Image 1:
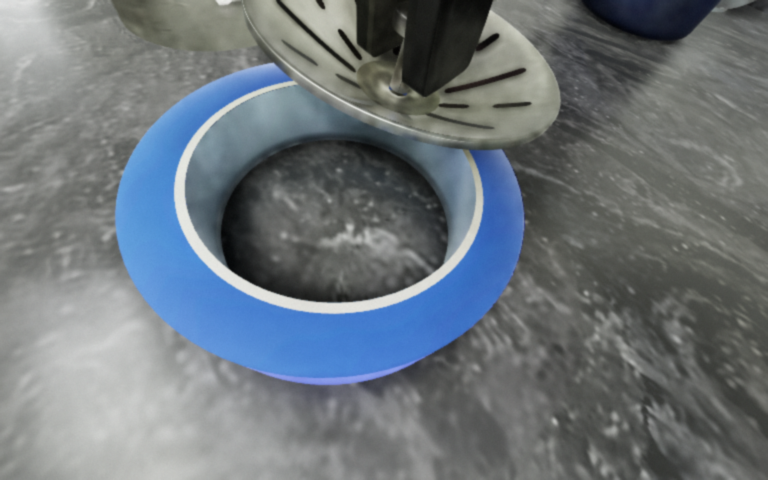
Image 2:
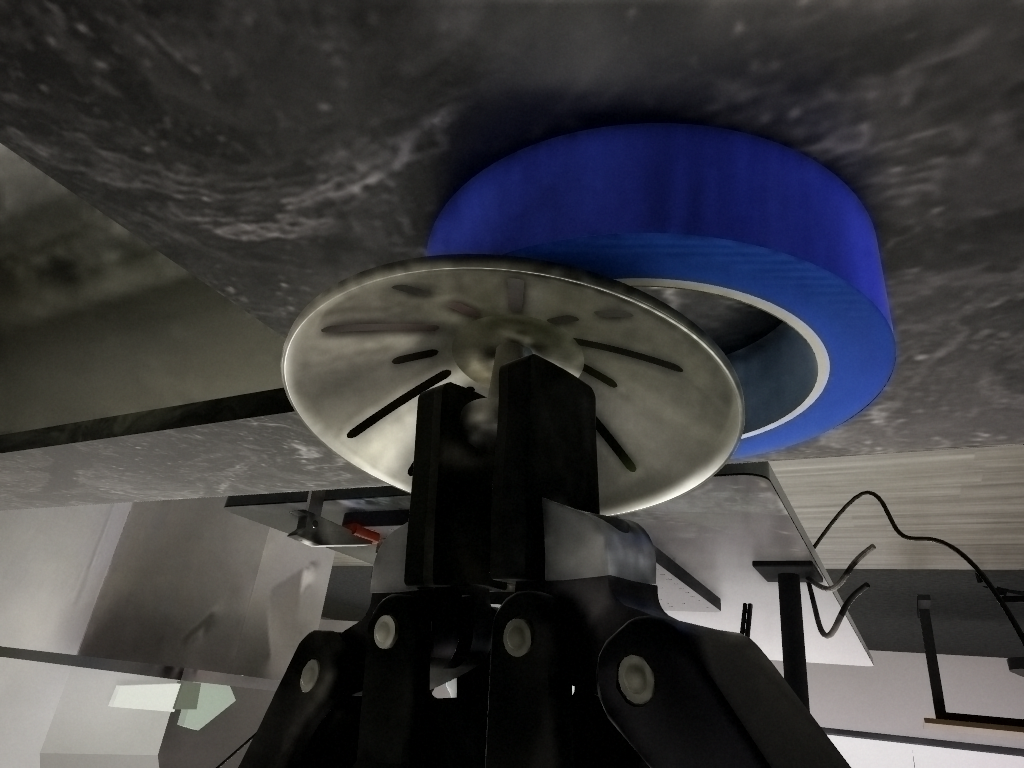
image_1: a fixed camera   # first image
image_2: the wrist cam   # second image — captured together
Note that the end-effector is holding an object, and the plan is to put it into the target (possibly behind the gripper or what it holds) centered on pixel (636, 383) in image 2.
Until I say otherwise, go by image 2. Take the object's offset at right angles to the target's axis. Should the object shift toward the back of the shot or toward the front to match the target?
Toward the back
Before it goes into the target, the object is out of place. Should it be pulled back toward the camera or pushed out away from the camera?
Pushed out
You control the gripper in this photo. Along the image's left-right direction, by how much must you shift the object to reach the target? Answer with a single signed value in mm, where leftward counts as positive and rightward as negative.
-25.7 mm
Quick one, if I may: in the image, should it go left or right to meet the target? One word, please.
right
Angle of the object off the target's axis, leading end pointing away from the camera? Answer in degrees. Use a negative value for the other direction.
7.6
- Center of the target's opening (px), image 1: (340, 167)
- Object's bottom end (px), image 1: (398, 91)
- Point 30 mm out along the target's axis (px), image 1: (341, 53)
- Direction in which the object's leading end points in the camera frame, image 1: [-0.26, 0.51, 0.82]
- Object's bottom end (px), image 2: (519, 351)
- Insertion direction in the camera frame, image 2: [0.11, -0.89, 0.45]
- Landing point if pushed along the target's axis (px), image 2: (521, 329)
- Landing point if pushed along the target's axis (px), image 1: (395, 107)
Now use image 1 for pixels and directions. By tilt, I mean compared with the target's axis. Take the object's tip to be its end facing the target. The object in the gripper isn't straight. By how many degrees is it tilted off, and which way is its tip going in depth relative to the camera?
2.2°, tip toward the camera
